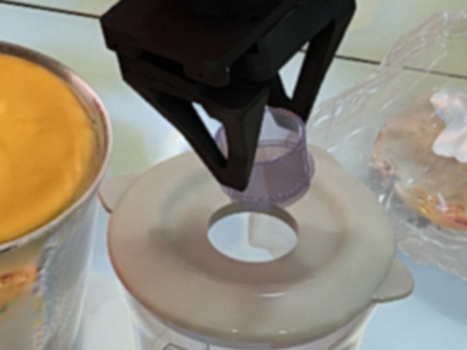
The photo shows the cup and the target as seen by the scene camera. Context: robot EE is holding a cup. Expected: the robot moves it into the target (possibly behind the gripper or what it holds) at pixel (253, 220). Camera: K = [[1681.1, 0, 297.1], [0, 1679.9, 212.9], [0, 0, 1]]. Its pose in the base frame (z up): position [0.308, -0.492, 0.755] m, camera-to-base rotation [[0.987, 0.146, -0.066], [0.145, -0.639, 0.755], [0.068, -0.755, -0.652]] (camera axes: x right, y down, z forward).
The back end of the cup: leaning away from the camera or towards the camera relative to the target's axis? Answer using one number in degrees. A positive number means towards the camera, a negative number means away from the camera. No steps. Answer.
-1

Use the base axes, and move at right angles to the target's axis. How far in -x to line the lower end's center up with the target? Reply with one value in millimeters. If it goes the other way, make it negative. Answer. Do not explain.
5.5

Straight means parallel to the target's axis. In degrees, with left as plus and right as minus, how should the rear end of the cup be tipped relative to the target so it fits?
-11°

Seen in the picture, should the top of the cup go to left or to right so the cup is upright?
right

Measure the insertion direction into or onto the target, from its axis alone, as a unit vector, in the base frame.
[0.00, 0.00, -1.00]

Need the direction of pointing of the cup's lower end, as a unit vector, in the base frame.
[0.20, 0.00, -0.98]

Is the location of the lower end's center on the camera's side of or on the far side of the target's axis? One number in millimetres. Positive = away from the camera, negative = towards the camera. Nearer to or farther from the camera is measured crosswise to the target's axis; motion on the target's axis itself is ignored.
1.3

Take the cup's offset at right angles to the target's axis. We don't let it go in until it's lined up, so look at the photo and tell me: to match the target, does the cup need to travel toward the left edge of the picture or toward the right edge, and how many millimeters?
Toward the left edge, 5.7 mm

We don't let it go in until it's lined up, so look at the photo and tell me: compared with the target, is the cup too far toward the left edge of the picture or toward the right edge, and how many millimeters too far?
Toward the right edge, 5.7 mm
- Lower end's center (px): [268, 184]
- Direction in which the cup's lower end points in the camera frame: [0.13, 0.77, 0.63]
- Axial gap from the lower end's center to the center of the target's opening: 21.8 mm
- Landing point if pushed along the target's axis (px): [265, 219]
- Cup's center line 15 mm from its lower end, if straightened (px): [270, 159]
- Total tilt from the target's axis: 11°
